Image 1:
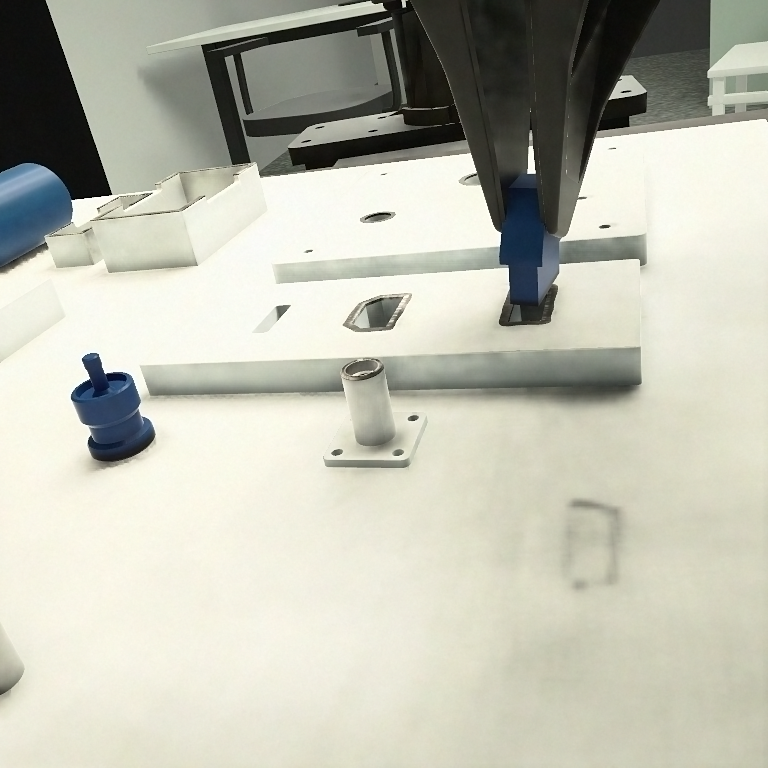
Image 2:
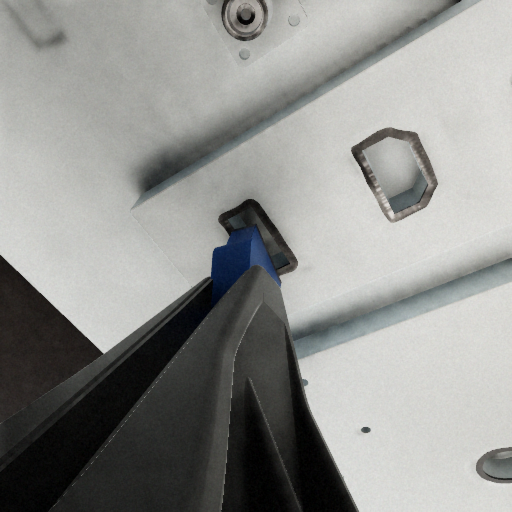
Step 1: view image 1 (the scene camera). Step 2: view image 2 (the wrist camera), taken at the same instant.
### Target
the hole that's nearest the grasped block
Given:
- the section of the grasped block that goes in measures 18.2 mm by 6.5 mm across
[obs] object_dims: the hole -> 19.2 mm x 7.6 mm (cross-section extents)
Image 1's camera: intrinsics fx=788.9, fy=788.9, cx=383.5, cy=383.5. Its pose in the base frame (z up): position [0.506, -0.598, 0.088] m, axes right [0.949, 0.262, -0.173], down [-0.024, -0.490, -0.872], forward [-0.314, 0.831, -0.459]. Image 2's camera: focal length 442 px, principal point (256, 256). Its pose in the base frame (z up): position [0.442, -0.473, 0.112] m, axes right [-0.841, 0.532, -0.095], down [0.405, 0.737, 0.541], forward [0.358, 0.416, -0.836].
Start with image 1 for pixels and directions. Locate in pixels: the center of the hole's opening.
(529, 303)
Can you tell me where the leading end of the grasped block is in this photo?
(535, 288)
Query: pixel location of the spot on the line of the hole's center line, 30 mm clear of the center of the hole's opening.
(516, 175)
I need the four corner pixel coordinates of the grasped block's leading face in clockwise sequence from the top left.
(533, 270), (559, 272), (538, 306), (510, 304)
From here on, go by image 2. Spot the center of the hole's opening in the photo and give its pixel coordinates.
(259, 242)
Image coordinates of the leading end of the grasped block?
(257, 256)
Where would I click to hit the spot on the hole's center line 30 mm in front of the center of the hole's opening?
(246, 319)
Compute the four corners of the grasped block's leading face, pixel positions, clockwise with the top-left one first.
(232, 229), (256, 223), (281, 282), (259, 287)
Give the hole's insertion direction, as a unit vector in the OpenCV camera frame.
[0.10, -0.54, 0.84]
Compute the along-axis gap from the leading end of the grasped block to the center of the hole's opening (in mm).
3
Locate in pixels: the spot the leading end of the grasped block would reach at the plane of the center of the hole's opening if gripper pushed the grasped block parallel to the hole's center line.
(258, 250)
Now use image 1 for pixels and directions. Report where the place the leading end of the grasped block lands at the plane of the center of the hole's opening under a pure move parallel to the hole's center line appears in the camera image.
(536, 299)
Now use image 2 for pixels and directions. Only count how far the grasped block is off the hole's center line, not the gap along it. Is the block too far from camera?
Yes
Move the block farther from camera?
No
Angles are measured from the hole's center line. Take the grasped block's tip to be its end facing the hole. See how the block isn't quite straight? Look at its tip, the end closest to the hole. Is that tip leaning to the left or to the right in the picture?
Right
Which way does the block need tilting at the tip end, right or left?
Left
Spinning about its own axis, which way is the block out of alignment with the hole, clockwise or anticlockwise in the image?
It's out clockwise.
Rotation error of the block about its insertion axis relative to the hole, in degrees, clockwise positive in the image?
+10
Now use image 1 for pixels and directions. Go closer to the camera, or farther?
Closer.
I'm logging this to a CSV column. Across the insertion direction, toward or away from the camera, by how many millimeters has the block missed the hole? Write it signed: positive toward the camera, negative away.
-2
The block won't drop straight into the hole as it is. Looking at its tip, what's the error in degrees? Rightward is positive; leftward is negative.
-3°
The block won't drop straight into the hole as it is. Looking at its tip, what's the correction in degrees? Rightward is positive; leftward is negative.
+3°
